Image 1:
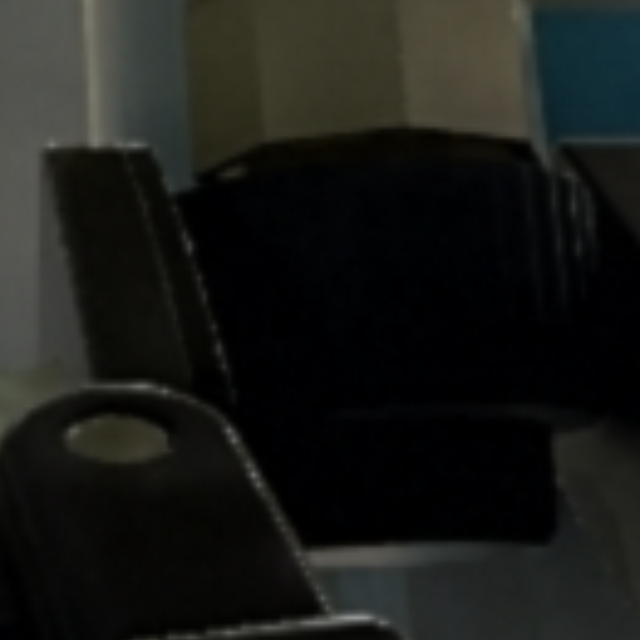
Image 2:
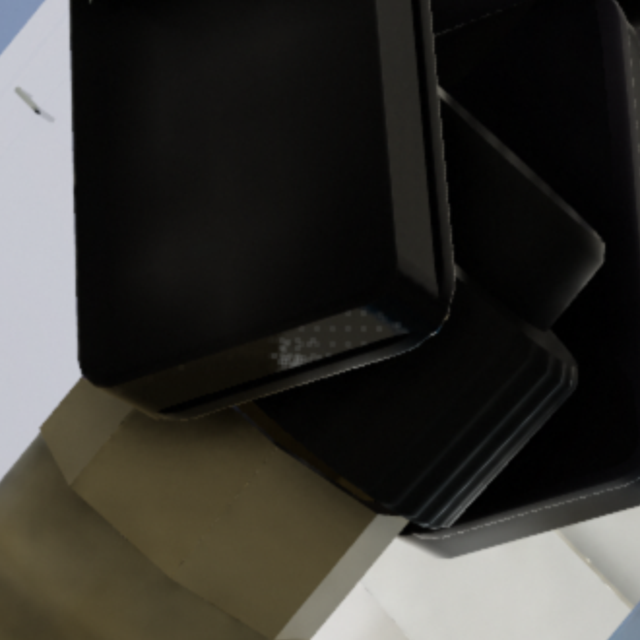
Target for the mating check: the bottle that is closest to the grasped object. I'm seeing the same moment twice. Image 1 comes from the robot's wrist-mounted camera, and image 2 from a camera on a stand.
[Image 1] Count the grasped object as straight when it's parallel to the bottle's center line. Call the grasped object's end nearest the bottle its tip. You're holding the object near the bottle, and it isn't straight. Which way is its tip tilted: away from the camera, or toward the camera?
toward
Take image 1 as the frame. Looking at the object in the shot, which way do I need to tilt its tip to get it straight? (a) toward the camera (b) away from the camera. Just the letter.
b
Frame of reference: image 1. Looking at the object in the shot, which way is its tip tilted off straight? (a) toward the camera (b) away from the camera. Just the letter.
a
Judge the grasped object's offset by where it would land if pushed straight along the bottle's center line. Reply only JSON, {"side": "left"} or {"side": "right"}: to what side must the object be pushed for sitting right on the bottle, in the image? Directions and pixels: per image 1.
{"side": "right"}
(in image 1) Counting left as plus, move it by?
-0.7 mm
